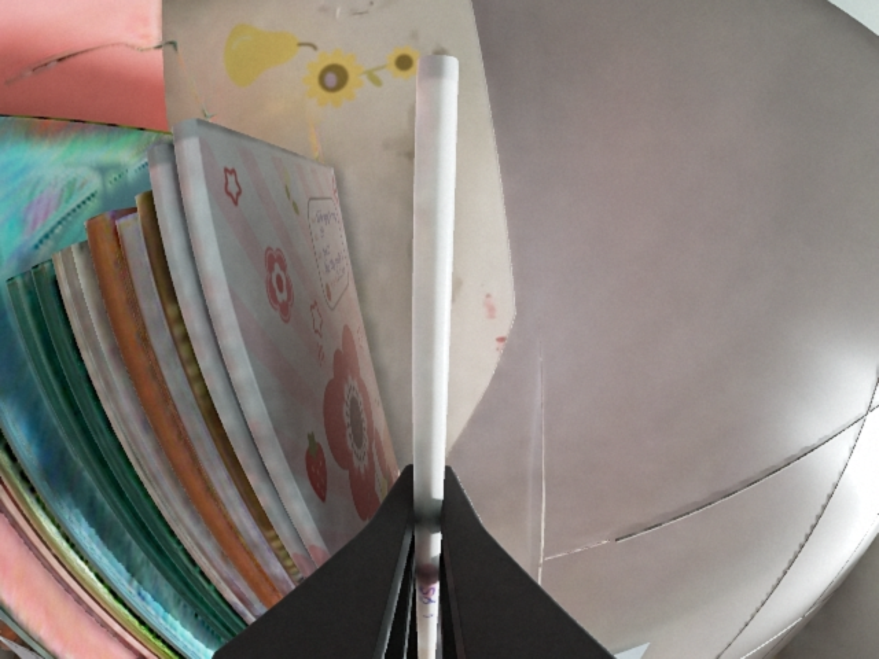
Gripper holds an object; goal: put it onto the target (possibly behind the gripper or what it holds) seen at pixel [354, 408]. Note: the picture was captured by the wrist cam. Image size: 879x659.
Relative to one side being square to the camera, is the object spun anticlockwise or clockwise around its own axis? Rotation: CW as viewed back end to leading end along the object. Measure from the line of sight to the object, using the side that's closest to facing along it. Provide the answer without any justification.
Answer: anticlockwise

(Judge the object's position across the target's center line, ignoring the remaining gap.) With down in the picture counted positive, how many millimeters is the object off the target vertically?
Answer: 3 mm

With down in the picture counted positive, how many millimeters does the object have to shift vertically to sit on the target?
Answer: -3 mm

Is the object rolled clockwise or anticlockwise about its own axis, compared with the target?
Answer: anticlockwise

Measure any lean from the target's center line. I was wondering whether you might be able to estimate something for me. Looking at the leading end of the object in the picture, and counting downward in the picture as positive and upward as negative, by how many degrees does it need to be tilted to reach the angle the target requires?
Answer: +11°

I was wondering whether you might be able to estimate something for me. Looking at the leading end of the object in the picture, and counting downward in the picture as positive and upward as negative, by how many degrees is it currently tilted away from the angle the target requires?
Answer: -11°

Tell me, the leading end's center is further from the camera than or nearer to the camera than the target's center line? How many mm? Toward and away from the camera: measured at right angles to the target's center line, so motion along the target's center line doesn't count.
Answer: Hard to tell from this view: somewhere between 15 mm nearer and 3 mm nearer. A closer look or another angle would help.
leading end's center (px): (425, 405)
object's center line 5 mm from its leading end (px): (437, 406)
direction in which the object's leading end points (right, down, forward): [-1.00, -0.03, -0.01]
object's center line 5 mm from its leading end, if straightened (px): (437, 403)
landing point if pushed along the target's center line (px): (353, 416)
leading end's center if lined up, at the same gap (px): (424, 397)
